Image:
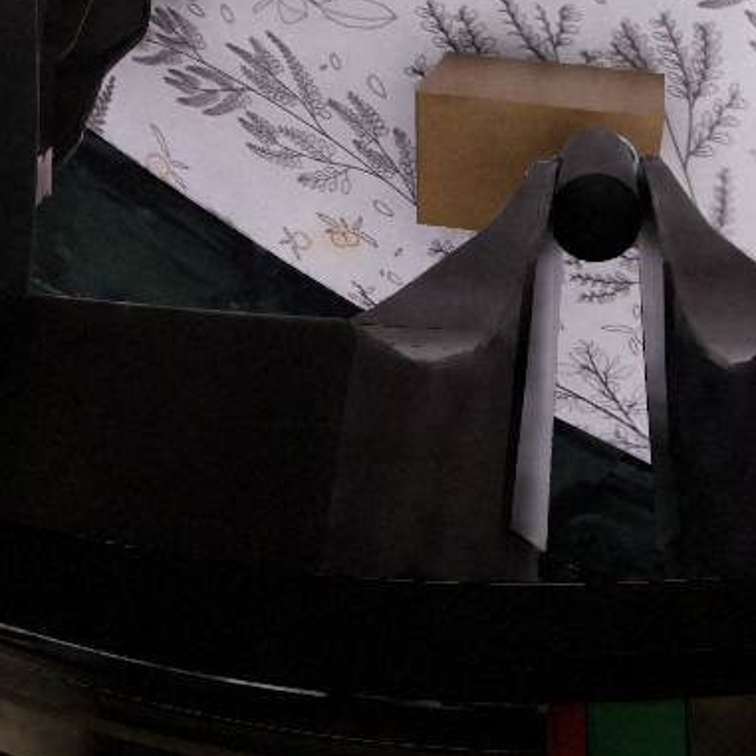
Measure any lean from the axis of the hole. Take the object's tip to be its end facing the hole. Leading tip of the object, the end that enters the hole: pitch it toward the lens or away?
Toward the lens
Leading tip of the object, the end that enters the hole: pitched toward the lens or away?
Away
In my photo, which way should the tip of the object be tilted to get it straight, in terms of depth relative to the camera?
Toward the camera
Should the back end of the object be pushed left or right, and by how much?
Left, 2.7°
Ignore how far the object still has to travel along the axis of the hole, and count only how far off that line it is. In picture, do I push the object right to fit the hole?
Yes
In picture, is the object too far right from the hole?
No
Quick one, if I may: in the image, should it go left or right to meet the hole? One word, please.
right
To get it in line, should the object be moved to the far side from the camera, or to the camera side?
To the far side from the camera, 8.8 mm.
